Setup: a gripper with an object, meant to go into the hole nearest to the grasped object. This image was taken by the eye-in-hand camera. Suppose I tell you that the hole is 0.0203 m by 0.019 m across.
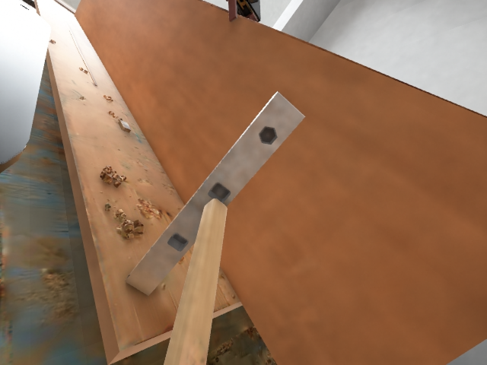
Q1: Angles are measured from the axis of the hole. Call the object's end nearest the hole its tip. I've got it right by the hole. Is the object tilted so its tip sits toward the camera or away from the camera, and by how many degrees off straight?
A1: Tip toward the camera, 13.5°

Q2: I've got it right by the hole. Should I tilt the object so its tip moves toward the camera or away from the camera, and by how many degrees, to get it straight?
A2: Tip away from the camera, 13.5°

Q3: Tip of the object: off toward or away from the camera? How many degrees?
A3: Toward, 13.5°

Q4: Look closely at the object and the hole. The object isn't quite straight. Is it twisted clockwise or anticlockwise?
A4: clockwise

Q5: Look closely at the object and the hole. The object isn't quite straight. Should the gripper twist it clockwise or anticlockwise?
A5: anticlockwise

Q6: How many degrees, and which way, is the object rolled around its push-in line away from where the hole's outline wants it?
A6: 7.0° clockwise.

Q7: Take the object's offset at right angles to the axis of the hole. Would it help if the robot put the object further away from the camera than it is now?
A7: No

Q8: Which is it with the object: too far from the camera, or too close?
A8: Too far from the camera, 11 mm.

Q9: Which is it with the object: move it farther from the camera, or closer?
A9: Move it closer to the camera, 11 mm.

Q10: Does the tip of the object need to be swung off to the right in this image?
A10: Yes.

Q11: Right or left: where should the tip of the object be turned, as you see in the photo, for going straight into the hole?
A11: right

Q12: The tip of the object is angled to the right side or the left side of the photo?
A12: It is angled to the left side.
